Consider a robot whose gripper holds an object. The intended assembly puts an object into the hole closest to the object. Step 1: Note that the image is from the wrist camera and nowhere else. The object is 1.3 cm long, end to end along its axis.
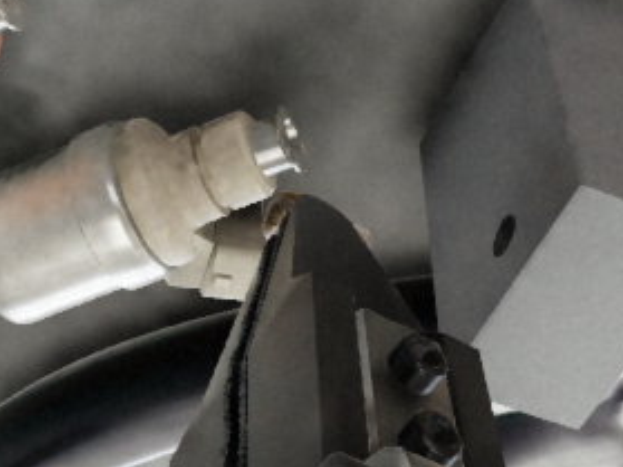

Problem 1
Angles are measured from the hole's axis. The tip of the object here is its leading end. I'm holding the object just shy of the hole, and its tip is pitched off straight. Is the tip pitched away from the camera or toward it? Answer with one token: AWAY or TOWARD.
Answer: AWAY
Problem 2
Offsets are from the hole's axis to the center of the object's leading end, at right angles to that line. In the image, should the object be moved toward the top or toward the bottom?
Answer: Top
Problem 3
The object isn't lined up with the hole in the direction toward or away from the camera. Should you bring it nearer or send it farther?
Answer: Nearer
